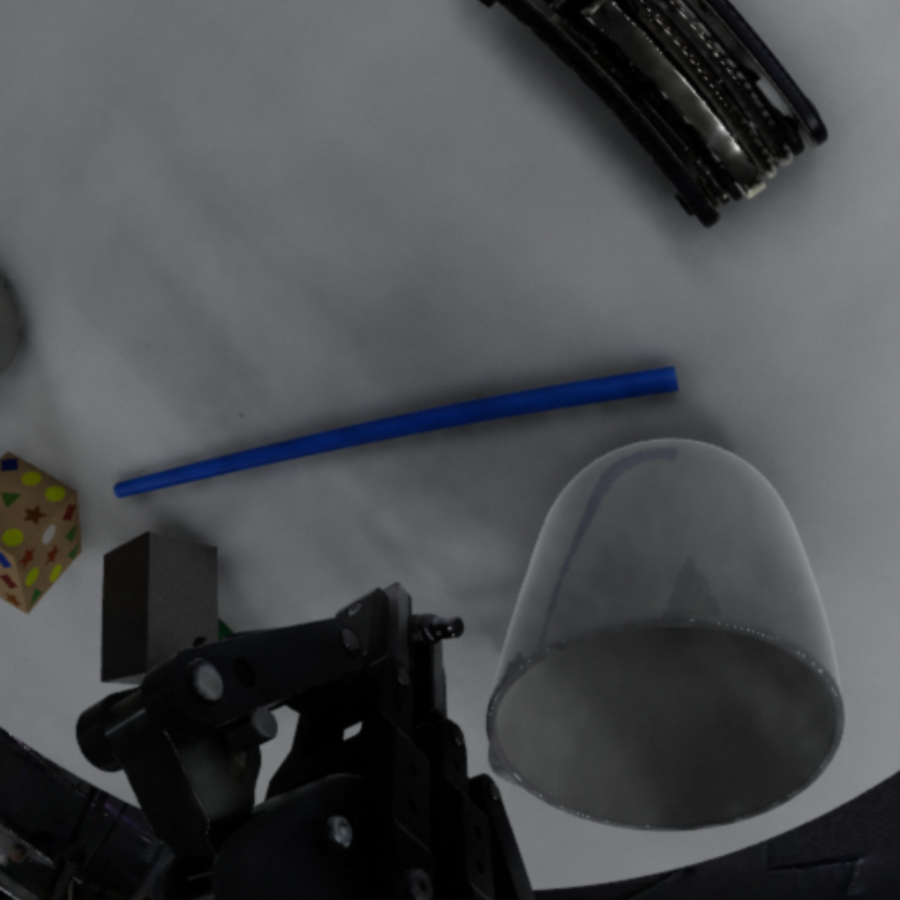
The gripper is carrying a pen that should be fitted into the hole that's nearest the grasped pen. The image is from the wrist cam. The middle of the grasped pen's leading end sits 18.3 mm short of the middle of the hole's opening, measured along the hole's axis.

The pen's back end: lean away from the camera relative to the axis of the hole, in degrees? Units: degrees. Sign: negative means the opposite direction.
-13
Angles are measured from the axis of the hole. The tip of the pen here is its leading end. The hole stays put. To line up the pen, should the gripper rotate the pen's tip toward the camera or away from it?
Rotate the tip 13° toward the camera.
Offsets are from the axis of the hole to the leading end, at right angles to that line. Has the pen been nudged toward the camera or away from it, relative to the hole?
Toward it
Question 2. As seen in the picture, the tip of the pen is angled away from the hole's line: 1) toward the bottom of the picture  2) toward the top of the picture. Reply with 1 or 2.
2
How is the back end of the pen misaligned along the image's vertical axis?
Tilted down
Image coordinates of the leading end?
(222, 641)
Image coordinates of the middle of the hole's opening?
(201, 647)
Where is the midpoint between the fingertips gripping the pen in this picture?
(388, 622)
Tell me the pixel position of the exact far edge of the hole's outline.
(210, 645)
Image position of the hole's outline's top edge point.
(199, 636)
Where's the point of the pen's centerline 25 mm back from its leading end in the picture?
(250, 640)
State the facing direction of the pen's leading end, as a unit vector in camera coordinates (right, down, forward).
[-0.59, 0.17, 0.79]
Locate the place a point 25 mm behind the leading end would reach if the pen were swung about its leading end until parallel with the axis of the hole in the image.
(260, 632)
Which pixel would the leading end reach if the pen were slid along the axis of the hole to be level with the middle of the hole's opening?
(198, 647)
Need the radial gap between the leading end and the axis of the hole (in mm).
2
